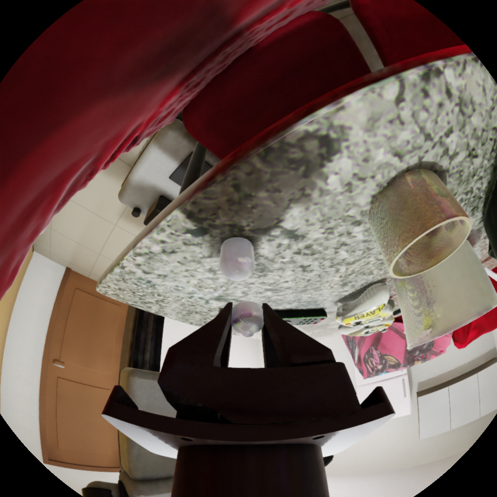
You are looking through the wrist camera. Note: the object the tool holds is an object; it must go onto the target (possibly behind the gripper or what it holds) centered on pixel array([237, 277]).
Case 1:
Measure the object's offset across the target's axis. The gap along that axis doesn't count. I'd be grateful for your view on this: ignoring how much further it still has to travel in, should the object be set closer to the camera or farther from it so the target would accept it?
farther
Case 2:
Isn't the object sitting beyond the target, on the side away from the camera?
No
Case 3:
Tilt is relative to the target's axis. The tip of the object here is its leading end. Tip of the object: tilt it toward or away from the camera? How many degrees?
Toward, 27°
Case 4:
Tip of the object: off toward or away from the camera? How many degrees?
Away, 27°
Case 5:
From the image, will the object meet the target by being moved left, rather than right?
Yes
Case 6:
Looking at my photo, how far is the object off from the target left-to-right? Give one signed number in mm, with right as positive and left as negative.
+7 mm
